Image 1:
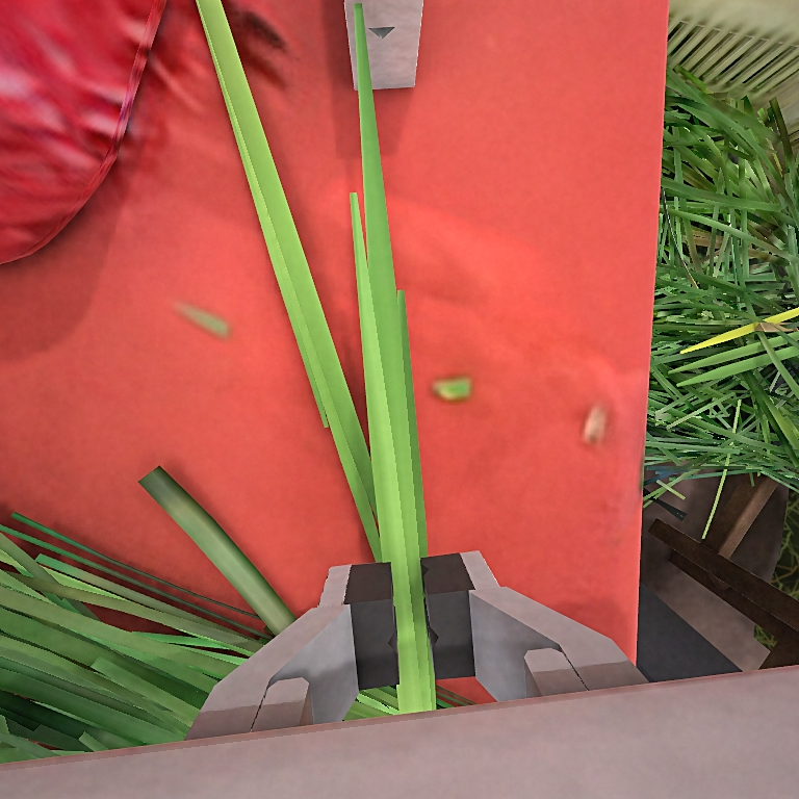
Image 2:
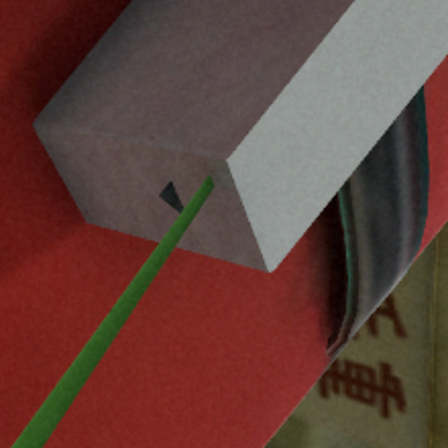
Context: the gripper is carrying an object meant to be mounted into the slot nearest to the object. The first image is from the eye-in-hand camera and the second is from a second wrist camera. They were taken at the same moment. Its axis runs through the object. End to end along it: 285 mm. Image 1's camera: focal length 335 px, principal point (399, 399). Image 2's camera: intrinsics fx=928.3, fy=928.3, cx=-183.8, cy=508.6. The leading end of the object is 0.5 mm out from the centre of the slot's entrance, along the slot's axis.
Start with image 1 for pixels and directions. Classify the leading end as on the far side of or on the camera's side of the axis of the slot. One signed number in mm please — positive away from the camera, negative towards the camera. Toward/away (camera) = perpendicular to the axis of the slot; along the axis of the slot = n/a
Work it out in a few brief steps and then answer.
Image 1: leading end at (357, 4), slot at (381, 33)
Image 2: leading end at (210, 179), slot at (169, 198)
Let g be the gap along the axis, d the offset away from image 1's camera, and s the offset to the right in image 1
s ≈ -5.1 mm
In image 1 it looks -4.8 mm out along the axis: 0.76 g + 0.65 d + 0.02 s = -4.8
In image 2 it looks 2.1 mm across the axis (right is positive): -0.72 d + 0.69 s = 2.1
Solving: g = 0.5 mm, d = -7.8 mm
=> -7.8
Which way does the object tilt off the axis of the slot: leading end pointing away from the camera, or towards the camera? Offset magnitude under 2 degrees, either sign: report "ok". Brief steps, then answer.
Leading end at (357, 4)
50 mm back along its center line: (376, 230)
If it were straight, that would be at (378, 238)
The difference has a component of 6.5 px towards the camera
At about 1.54 px/mm, that's 6.5 / 1.54 = 4.2 mm
Its rear end leans asin(4.2 / 50) = 5° that way, so its leading end points away from the camera
=> away
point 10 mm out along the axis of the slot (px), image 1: (385, 78)
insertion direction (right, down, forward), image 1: [-0.08, -0.99, -0.13]
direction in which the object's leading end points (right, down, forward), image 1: [-0.08, -1.00, -0.04]
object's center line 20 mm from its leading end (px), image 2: (101, 335)
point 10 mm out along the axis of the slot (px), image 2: (113, 267)
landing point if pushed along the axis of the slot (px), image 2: (213, 176)
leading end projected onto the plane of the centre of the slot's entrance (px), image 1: (357, 2)
